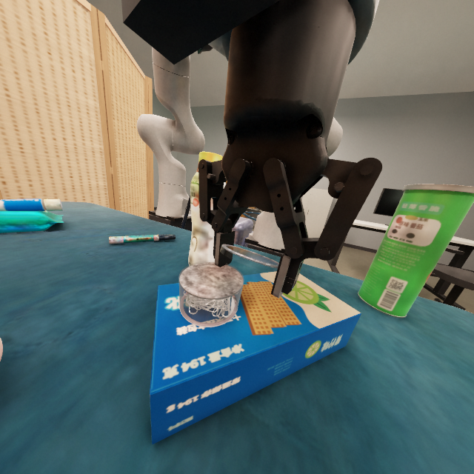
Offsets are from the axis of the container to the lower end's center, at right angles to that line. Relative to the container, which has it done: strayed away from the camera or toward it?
away
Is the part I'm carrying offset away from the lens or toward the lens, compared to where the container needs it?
It's offset away from the lens.
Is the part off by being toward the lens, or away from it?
Away from the lens, 10.1 mm.
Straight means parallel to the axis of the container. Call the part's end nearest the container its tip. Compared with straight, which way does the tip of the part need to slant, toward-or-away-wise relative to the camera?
Away from the camera
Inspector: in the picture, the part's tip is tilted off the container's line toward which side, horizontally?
Left
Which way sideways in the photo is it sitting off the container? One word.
right
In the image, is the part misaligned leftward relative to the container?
No
